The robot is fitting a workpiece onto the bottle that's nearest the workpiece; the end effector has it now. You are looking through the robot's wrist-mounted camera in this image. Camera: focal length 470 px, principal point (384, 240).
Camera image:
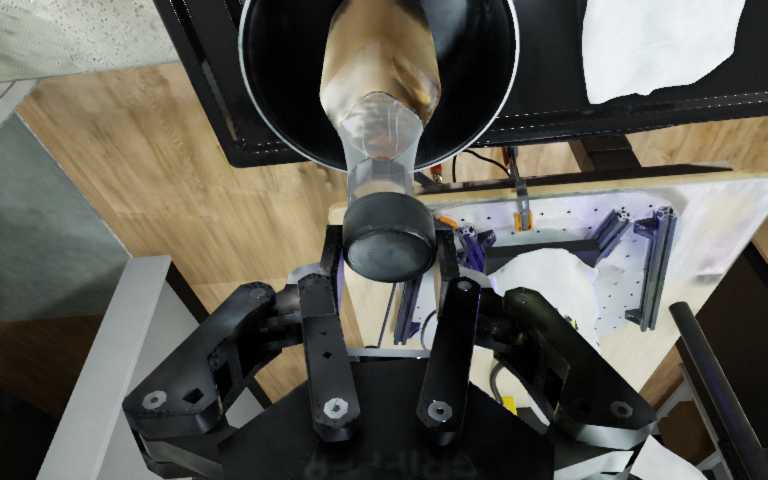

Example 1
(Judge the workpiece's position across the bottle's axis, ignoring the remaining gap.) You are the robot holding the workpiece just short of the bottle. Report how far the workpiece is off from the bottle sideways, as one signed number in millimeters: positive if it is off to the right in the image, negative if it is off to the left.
+3.9 mm

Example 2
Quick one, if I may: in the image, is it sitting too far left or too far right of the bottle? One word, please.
right

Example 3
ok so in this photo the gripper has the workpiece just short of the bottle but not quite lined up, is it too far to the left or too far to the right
too far to the right

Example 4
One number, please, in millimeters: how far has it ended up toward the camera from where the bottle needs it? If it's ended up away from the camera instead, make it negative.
+20.1 mm

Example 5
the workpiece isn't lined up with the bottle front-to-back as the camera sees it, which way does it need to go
back, away from the camera
